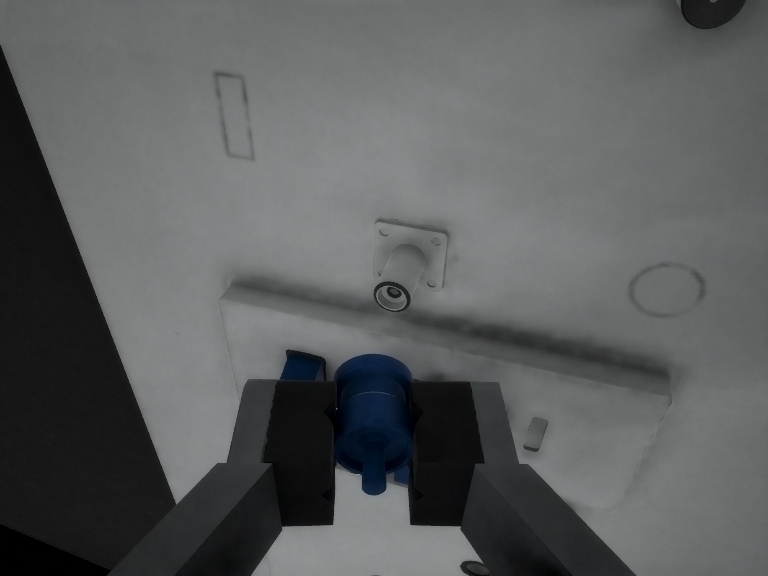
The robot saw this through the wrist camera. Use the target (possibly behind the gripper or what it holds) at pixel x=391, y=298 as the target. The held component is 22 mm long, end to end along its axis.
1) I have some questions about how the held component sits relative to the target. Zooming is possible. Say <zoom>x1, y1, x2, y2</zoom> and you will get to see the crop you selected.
<zoom>250, 220, 570, 540</zoom>
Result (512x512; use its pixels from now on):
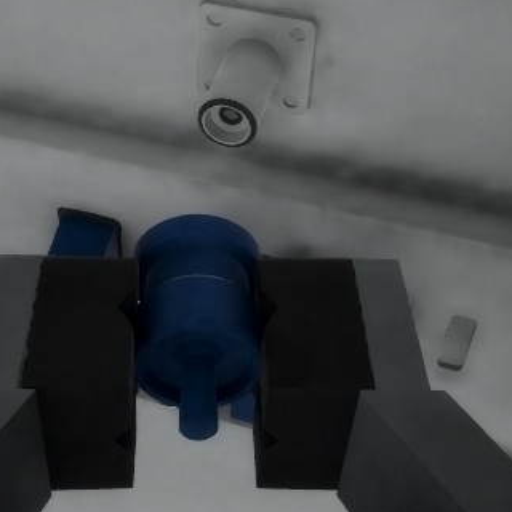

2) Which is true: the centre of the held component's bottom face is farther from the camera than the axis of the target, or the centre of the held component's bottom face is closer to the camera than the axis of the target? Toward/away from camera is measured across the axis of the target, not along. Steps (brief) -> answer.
Leading end at (196,260), target at (226,125)
Gap along the axis ≈ 26.3 mm
Pushed straight on, it lands at (253,117)
Its miss has a component of 18.0 px closer to the camera
Scale that way ≈ 5.54 px/mm
Offset = 18.0 / 5.54 = 3.2 mm
Answer: Closer

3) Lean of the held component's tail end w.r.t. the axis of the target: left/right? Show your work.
Leading end at (196,260)
20 mm back along its center line: (197,409)
If it were straight, that would be at (136,412)
The difference has a component of 55.0 px right
At about 10.54 px/mm, that's 55.0 / 10.54 = 5.2 mm
Its tail end leans asin(5.2 / 20) = 15° that way, so its leading end points left
Answer: Right

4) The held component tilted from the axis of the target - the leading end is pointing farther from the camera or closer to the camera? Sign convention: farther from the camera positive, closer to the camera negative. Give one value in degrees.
9

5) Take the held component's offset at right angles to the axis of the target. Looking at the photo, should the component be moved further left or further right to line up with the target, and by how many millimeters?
Further left, 3.0 mm

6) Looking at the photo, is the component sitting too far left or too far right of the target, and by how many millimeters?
Too far right, 3.0 mm
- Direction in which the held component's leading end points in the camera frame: [-0.02, -0.57, 0.82]
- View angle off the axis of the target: 42°
